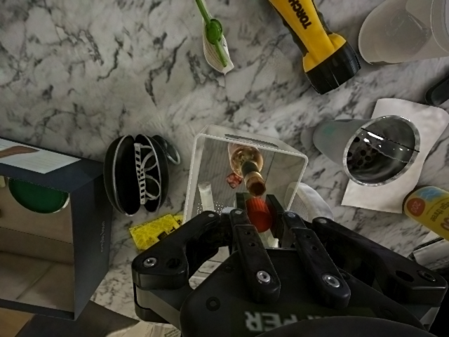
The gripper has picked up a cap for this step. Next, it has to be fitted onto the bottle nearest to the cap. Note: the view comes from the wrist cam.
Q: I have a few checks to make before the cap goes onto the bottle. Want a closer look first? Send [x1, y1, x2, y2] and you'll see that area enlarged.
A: [200, 140, 300, 240]
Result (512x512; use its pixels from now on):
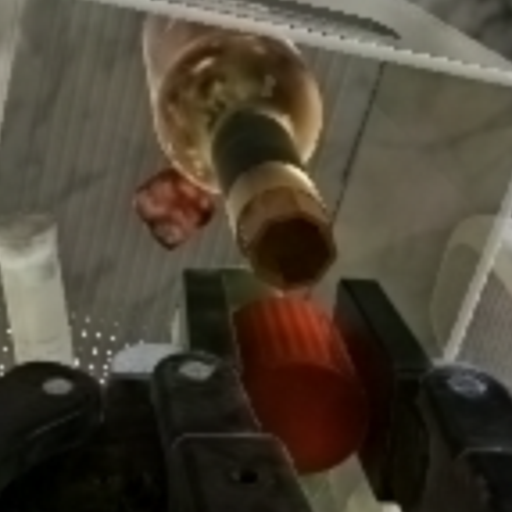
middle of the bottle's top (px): (292, 251)
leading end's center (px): (277, 351)
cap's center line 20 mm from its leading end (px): (297, 425)
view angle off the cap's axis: 35.5°
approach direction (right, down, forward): [-0.01, -0.36, 0.93]
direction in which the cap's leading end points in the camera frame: [0.00, -0.37, 0.93]
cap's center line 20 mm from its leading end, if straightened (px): (298, 424)
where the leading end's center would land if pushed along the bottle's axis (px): (253, 270)

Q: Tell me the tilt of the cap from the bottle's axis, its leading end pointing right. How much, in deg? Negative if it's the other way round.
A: 0.9

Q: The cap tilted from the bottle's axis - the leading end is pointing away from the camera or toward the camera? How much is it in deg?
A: toward, 0.6°
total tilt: 1.1°
